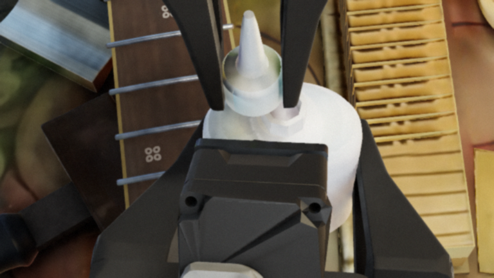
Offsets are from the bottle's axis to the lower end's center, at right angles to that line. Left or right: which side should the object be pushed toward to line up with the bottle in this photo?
right
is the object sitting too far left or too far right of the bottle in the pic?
too far left
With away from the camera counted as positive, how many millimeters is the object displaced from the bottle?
3.3 mm
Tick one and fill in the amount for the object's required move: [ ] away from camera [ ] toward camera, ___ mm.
Toward camera, 3.3 mm
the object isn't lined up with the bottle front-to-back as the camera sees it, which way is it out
back, away from the camera
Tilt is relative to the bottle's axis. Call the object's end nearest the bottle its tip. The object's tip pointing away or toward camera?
toward
